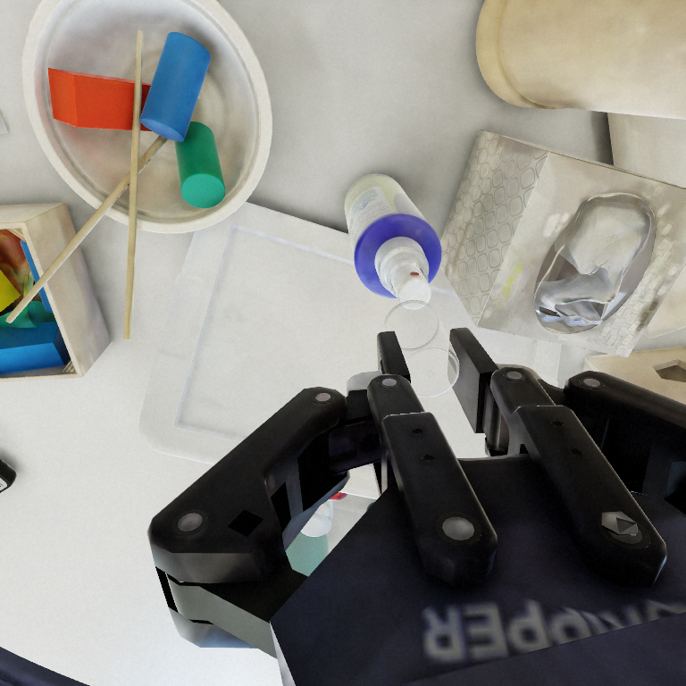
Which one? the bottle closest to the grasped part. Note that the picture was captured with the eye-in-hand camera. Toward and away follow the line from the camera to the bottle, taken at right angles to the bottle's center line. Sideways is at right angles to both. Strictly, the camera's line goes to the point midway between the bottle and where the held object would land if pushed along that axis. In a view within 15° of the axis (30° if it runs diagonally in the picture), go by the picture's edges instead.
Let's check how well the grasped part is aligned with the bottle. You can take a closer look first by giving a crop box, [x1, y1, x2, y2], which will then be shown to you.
[350, 260, 490, 400]
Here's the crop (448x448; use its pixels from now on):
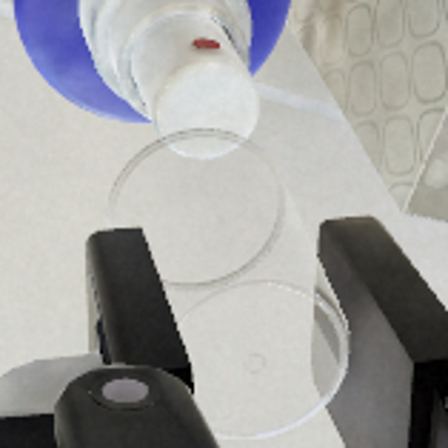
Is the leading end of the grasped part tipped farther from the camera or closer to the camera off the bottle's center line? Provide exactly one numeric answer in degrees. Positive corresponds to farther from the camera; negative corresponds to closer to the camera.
+1
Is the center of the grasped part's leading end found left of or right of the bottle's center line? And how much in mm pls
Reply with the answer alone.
left, 6.6 mm
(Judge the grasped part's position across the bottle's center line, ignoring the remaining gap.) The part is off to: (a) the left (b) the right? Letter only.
a
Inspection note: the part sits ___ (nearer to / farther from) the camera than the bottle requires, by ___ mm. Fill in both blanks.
Nearer to, 3.5 mm
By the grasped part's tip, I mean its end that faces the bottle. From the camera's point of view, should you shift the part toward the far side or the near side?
The far side
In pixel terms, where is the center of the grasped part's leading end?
(196, 211)
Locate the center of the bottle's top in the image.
(207, 111)
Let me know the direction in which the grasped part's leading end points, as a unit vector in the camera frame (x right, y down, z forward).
[-0.04, -0.47, 0.88]
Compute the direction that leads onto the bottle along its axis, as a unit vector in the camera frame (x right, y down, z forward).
[-0.04, -0.48, 0.87]
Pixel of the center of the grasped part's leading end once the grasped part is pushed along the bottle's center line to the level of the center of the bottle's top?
(157, 109)
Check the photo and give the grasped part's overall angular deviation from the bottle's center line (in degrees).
1°
